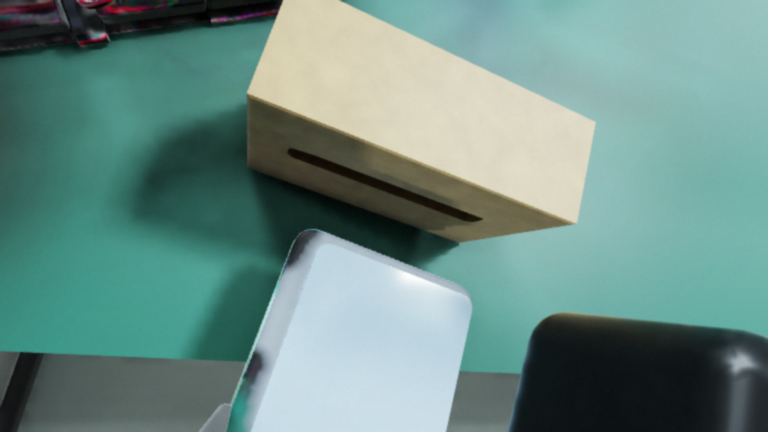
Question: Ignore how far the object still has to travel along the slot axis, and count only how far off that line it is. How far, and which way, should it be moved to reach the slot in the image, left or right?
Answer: 8.8 mm left

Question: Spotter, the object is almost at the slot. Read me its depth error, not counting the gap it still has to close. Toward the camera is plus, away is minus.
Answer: -10.5 mm

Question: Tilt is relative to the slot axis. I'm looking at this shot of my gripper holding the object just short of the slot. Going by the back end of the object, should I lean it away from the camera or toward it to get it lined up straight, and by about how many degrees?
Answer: Away from the camera, 8°

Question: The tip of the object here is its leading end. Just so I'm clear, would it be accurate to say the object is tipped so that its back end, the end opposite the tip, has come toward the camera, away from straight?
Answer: Yes

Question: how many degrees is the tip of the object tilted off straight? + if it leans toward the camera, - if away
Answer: -8°
